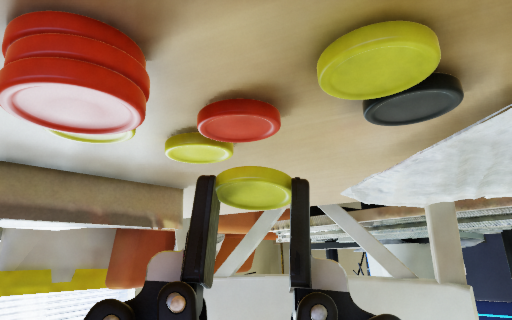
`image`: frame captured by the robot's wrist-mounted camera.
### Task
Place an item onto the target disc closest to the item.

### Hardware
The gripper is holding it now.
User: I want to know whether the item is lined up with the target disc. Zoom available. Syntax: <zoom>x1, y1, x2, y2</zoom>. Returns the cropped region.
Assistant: <zoom>110, 20, 320, 230</zoom>
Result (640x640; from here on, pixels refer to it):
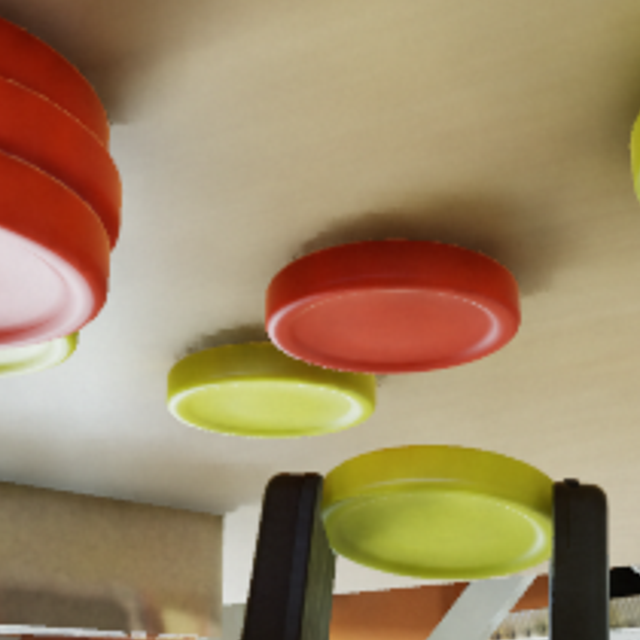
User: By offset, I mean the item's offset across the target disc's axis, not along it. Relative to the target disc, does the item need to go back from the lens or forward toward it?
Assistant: Forward toward the lens, 9.2 mm.
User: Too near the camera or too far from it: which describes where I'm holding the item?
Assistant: Too far from it.
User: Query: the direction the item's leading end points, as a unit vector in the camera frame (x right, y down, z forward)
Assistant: [0.04, -0.88, 0.47]
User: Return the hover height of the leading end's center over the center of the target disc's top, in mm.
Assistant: 19.0 mm
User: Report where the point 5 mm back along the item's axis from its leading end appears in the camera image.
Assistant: (439,534)
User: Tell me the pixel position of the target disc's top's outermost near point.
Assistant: (389,282)
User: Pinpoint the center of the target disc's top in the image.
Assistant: (394,335)
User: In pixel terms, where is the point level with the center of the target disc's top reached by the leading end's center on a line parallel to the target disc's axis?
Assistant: (436,358)
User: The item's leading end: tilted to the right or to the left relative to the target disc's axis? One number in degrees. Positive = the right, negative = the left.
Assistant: 4.9
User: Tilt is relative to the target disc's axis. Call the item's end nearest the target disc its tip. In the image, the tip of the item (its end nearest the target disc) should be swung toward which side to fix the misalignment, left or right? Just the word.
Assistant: left
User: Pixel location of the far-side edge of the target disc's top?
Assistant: (398,376)
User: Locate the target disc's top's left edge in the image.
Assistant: (266,339)
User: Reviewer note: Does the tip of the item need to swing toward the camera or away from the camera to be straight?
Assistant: The tip needs to swing 12.2° toward the camera.
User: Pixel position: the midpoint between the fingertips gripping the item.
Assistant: (442,506)
